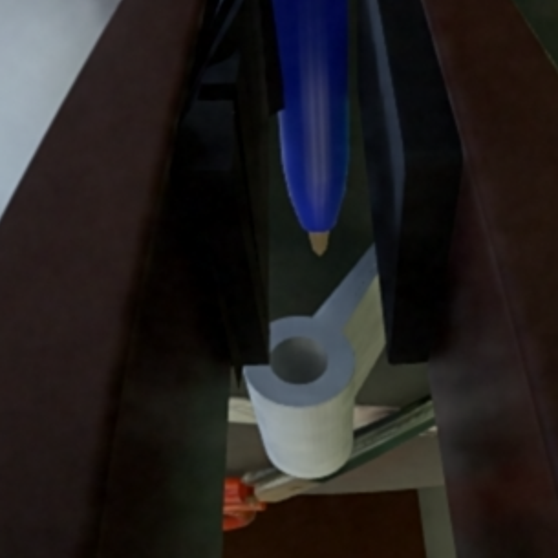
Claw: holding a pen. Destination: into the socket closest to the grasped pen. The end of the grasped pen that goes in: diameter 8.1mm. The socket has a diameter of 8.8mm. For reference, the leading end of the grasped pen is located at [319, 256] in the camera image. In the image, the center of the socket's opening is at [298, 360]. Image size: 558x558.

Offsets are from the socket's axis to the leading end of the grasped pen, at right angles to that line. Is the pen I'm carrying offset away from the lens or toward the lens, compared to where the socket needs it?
It's offset away from the lens.
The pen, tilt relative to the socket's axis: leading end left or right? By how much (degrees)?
0°
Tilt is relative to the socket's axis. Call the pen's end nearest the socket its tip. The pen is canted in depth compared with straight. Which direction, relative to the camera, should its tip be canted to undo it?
Away from the camera
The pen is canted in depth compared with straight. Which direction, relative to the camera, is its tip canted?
Toward the camera
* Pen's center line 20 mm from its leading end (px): [315, 157]
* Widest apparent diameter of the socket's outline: 59 px
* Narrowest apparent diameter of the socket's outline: 47 px
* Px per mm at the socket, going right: 6.6
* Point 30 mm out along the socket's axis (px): [287, 254]
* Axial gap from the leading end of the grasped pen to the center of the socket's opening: 17.4 mm
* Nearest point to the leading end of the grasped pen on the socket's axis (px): [292, 306]
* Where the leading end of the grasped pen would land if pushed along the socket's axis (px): [322, 314]
